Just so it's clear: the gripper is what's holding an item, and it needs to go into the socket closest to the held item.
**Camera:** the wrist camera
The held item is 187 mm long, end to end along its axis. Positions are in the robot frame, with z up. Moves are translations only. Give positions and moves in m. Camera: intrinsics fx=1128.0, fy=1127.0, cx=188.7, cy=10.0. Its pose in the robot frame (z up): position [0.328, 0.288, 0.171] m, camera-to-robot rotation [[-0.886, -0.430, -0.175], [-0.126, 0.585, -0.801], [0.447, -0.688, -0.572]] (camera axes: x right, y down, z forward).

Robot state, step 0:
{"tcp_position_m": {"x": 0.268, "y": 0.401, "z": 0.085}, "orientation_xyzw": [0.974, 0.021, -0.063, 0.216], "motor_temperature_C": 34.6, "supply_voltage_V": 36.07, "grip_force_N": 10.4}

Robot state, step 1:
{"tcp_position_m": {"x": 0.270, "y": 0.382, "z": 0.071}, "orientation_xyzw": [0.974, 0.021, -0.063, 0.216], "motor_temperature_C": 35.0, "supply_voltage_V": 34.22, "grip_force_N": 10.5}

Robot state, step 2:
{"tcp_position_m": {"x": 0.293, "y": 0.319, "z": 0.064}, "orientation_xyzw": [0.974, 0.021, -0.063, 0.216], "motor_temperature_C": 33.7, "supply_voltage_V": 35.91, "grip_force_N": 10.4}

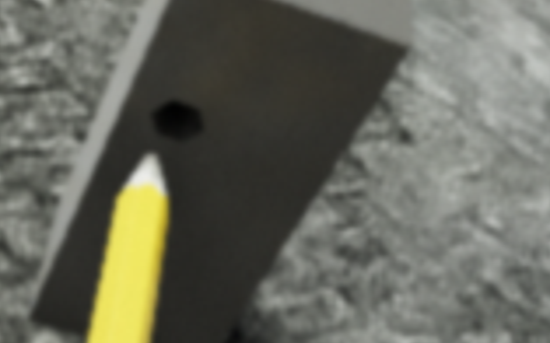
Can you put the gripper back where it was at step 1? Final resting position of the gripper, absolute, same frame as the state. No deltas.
{"x": 0.270, "y": 0.382, "z": 0.071}

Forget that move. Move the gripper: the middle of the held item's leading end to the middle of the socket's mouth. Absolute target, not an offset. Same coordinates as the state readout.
{"x": 0.291, "y": 0.314, "z": 0.068}
